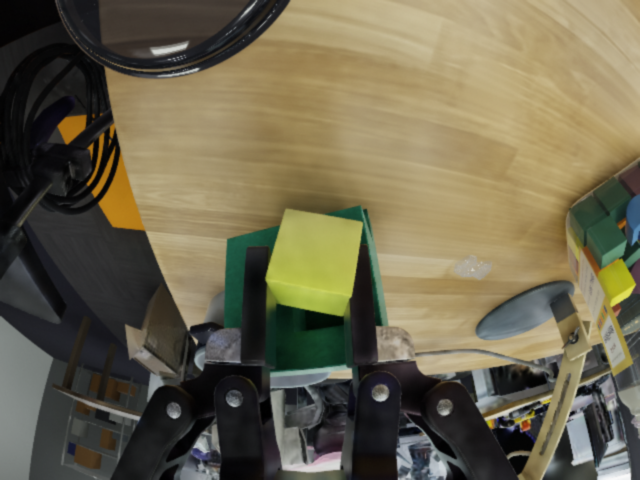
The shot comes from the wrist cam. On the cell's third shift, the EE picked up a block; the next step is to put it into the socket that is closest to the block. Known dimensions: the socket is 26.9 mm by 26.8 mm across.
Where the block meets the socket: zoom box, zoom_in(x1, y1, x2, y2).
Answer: zoom_in(210, 170, 400, 360)
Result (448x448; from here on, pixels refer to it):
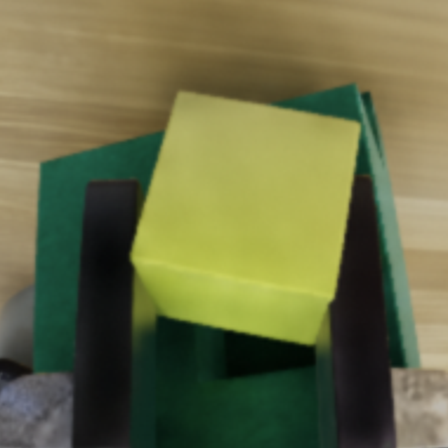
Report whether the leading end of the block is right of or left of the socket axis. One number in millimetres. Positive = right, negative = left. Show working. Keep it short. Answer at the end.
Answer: Leading end at [249, 256], socket at [266, 295]
Gap along the axis ≈ 7.5 mm
Pushed straight in, it lands at [262, 270]
Its miss has a component of 3.2 px left
Scale that way ≈ 5.61 px/mm
Offset = 3.2 / 5.61 = 0.6 mm
Answer: -0.6
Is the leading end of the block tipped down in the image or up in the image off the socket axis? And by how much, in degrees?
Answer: 1° down
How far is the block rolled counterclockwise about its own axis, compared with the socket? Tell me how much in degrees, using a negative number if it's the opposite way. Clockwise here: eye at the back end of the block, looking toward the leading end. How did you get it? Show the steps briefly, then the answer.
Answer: Across its leading end, its midline runs from [172, 241] to [327, 270]
Matched to the socket, that would run from [170, 262] to [327, 249]
So it's rolled about 17° clockwise
Answer: -17
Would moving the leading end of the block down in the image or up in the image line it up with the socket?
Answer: down
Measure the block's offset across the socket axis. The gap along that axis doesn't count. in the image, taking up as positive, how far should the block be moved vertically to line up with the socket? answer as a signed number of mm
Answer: -4.7 mm
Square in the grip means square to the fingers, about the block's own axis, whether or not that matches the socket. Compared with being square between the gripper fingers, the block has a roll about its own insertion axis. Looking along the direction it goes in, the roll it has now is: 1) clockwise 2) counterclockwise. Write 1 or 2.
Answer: 1
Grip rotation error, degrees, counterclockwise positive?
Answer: -12°
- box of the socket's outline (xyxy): [188, 208, 354, 383]
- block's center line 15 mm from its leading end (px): [250, 220]
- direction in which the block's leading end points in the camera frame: [-0.02, 0.46, 0.89]
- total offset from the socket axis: 4.7 mm
